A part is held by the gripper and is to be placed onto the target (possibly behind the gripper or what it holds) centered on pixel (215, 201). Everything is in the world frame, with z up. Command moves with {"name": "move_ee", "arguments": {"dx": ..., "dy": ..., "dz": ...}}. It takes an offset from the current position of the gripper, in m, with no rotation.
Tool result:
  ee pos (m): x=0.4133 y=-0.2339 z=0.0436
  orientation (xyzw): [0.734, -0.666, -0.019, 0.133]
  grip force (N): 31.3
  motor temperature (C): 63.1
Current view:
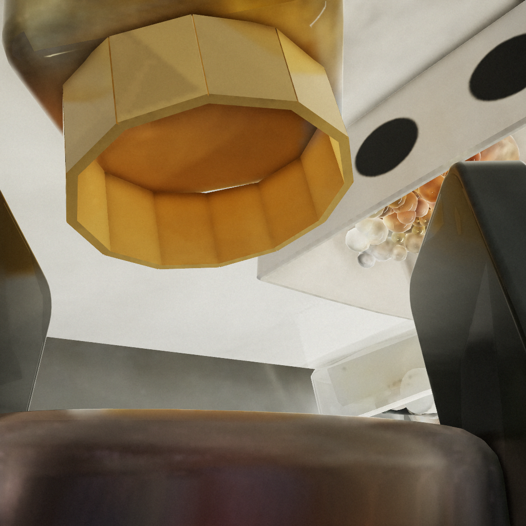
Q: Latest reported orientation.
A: [0.734, -0.666, -0.019, 0.133]
